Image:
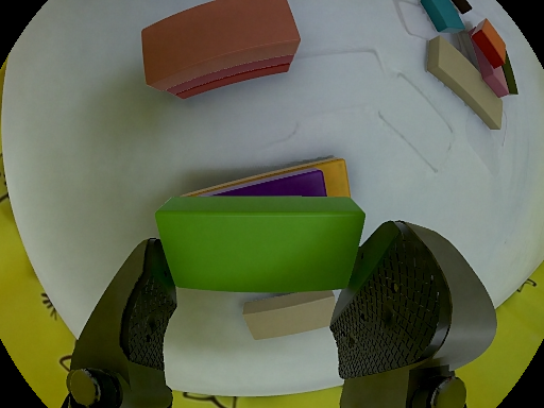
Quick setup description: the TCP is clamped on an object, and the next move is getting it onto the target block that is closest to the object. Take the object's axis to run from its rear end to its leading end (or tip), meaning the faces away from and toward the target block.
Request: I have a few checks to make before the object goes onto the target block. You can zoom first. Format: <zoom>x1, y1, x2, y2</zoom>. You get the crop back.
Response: <zoom>140, 40, 390, 290</zoom>
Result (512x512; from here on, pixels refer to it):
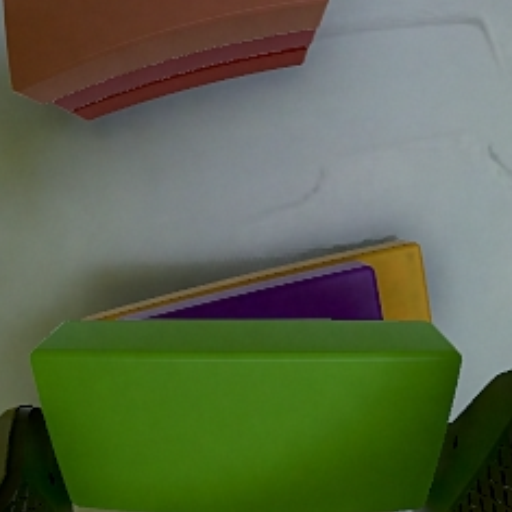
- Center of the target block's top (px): (248,365)
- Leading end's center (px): (245,401)
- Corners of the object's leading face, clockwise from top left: (61,318), (433,318), (405,464), (93,462)
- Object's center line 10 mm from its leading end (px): (243,437)
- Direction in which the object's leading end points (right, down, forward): [-0.01, -0.39, 0.92]
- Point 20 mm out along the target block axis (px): (245,405)
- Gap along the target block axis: 19.5 mm
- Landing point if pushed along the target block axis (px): (248,362)
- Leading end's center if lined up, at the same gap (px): (245,404)
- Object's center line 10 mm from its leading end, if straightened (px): (243,429)
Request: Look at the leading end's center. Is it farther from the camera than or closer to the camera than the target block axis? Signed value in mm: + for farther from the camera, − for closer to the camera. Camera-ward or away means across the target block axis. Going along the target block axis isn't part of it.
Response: -0.5
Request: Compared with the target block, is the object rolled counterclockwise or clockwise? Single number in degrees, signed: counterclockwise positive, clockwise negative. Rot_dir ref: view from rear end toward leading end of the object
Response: -13
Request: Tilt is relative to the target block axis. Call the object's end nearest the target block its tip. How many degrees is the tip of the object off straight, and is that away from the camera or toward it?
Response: 8°, toward the camera
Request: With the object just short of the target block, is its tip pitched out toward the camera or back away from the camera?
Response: Out toward the camera
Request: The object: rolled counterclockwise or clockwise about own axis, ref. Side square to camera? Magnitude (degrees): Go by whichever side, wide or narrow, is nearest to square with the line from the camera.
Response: Counterclockwise, 4°
